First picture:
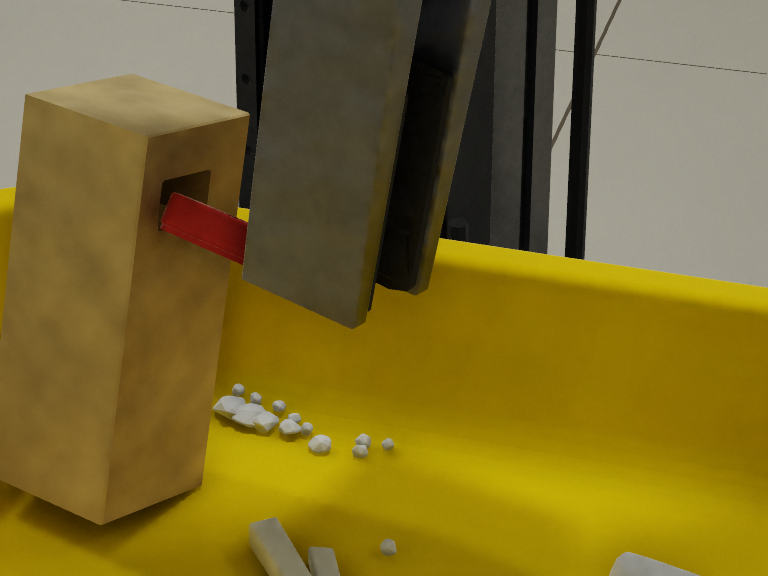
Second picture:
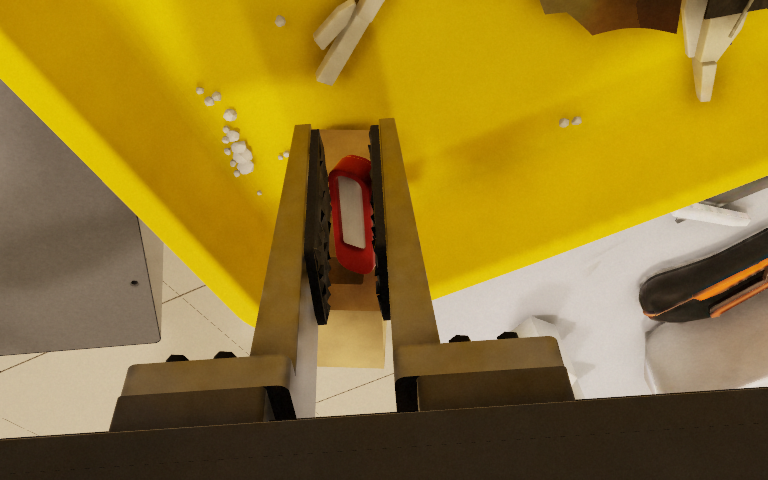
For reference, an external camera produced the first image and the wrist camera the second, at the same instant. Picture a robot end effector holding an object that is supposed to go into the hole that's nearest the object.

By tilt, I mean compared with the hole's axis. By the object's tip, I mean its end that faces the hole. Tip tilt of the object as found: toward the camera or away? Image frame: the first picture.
As found, the tip is tilted 2° toward the camera.
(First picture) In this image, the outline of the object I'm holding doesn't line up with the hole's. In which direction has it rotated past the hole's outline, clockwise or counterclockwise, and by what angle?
Clockwise, 22°.
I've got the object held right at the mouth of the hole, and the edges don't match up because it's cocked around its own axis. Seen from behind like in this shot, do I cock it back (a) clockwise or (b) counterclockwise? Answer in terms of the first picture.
b
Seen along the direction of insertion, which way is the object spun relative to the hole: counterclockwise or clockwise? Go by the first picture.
It's spun clockwise.
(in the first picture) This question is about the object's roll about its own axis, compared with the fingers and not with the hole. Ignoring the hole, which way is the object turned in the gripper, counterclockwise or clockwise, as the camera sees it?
It's turned clockwise in the gripper.
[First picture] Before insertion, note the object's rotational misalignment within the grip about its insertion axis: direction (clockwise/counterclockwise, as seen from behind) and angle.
Clockwise, 27°
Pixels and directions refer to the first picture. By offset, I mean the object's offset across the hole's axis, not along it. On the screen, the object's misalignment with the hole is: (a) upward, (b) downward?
(b) downward
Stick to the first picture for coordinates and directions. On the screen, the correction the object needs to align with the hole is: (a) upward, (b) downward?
(a) upward
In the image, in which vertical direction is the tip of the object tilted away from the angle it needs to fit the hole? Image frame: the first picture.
Up
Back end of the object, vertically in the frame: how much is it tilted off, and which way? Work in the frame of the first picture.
3°, down
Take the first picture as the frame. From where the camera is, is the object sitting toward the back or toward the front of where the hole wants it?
front
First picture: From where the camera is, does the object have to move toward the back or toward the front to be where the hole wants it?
back
